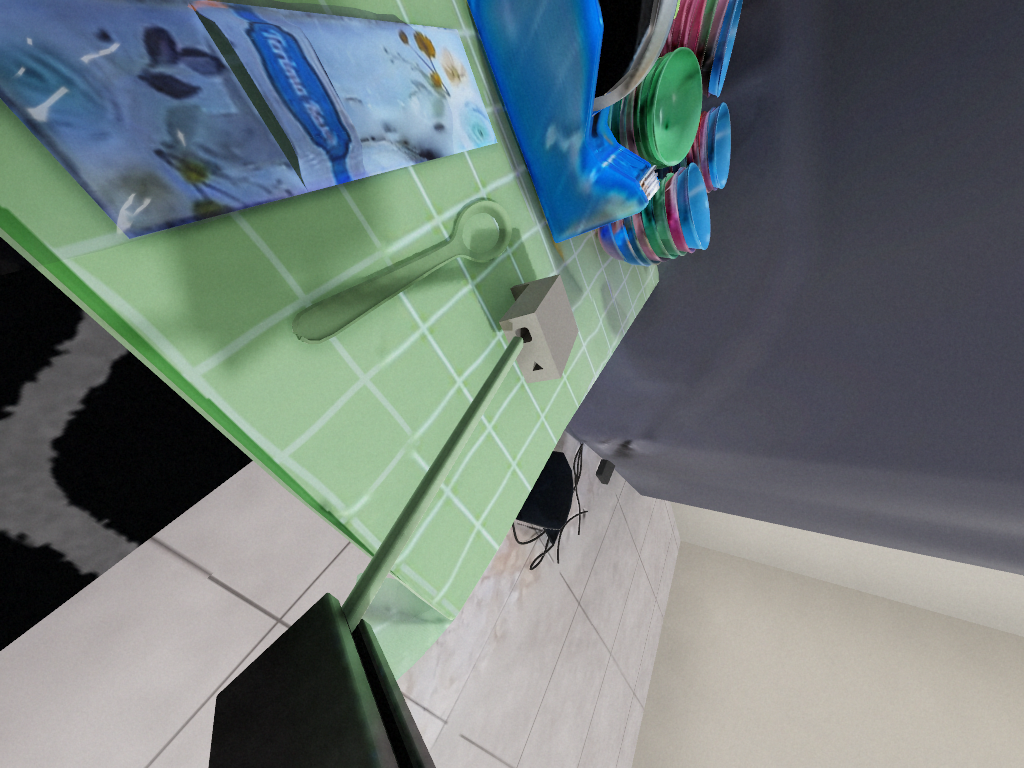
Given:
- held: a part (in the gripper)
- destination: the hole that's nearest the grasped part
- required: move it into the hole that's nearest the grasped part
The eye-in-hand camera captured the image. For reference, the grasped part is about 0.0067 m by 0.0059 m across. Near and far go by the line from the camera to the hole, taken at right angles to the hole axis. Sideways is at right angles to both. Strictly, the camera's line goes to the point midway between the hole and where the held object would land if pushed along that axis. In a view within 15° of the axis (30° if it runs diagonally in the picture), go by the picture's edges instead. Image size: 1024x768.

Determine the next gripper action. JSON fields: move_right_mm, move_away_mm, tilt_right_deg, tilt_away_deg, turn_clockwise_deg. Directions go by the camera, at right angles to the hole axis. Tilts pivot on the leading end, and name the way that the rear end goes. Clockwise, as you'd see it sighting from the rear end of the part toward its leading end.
{"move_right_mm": 0.6, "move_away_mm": 0.3, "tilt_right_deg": -1, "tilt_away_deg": 0, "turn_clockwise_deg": -23}

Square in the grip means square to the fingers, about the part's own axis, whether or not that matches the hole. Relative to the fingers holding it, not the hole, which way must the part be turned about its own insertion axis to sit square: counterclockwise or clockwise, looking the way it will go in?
Counterclockwise

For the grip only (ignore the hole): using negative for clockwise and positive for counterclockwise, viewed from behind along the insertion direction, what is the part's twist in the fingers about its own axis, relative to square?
-22°
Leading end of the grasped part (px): (518, 341)
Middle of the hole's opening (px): (523, 335)
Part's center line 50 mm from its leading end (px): (483, 398)
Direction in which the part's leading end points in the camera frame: [0.31, -0.58, 0.75]
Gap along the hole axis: 7.8 mm
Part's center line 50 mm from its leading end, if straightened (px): (481, 398)
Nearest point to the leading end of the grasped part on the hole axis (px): (519, 342)
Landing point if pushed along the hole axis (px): (522, 334)
